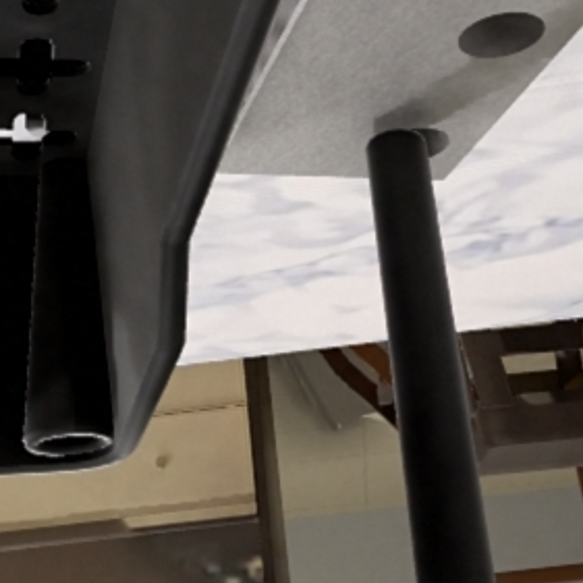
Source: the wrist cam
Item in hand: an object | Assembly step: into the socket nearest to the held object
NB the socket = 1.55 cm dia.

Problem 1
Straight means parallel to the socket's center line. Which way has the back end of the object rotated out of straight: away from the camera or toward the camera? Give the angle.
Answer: Toward the camera, 7°
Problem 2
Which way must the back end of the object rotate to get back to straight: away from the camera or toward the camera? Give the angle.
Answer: Away from the camera, 7°
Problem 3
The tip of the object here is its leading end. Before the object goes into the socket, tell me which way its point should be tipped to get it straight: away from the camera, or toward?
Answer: Toward
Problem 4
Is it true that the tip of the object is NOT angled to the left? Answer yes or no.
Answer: yes
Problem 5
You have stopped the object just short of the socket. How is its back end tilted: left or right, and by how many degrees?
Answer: Left, 2°
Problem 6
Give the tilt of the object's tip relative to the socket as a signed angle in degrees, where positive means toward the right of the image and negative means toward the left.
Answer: +2°
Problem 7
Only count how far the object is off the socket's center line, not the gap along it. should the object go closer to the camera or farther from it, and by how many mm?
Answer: farther from the camera, 10.7 mm
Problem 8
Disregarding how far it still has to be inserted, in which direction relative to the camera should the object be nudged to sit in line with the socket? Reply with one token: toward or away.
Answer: away
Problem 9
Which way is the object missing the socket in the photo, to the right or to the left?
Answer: It's missing it to the left.
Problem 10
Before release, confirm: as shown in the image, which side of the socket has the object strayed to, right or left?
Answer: Left
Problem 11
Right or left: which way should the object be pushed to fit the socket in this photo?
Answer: It should be pushed to the right.
